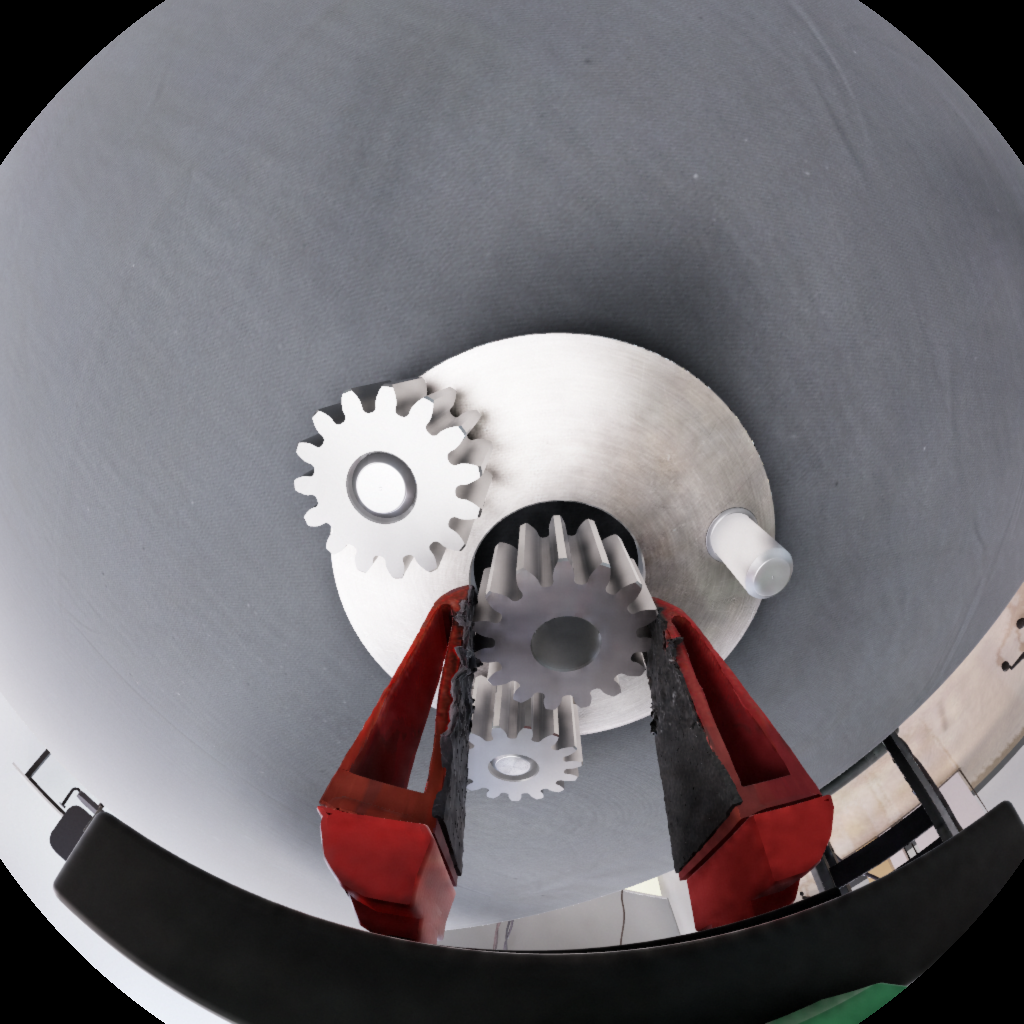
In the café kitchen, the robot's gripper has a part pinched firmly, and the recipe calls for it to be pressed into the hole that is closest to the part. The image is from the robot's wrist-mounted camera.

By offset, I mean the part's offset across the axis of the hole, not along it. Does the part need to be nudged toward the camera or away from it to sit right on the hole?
Away from it
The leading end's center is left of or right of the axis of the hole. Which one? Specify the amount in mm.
0.6 mm right
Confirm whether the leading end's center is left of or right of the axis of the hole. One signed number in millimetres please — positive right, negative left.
0.6
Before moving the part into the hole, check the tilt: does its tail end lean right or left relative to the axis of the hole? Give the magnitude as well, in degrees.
0°
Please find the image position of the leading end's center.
(560, 588)
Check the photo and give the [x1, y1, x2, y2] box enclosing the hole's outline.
[471, 502, 643, 651]
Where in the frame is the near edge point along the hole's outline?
(548, 501)
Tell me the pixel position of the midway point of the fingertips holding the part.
(563, 616)
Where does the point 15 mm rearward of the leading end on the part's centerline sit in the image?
(563, 619)
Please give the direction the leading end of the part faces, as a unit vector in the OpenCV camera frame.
[0.05, -0.34, 0.94]
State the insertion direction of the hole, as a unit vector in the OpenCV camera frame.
[0.04, -0.35, 0.93]
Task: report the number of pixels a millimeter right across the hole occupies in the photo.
3.5
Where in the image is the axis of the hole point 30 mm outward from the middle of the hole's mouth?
(564, 650)
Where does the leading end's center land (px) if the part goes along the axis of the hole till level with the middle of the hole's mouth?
(559, 576)
